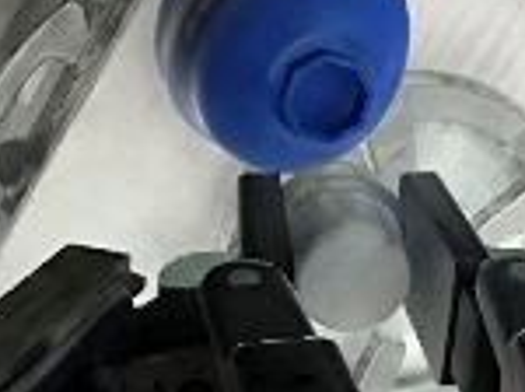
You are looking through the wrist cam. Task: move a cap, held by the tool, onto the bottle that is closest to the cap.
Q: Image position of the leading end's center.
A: (333, 222)

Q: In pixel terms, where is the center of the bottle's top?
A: (329, 100)

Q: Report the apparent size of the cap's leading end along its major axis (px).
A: 136

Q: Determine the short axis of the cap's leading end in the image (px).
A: 121

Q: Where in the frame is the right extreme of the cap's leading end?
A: (399, 221)

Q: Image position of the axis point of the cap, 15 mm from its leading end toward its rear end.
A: (346, 259)

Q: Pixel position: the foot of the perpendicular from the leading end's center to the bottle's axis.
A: (371, 148)

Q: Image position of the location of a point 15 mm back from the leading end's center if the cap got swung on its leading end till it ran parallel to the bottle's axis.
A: (354, 257)

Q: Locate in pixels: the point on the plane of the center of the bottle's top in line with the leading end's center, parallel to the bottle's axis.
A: (297, 164)

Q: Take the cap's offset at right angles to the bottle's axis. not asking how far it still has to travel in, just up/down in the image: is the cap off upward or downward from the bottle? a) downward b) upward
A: a

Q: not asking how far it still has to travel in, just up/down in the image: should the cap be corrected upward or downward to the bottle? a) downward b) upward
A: b

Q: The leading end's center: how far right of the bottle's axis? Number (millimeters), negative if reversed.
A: -6.2

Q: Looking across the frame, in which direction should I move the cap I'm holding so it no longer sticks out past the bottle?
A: To the right.

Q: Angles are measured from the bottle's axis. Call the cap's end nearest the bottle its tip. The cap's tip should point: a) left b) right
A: a

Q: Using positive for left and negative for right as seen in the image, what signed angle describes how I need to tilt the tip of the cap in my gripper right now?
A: 5°
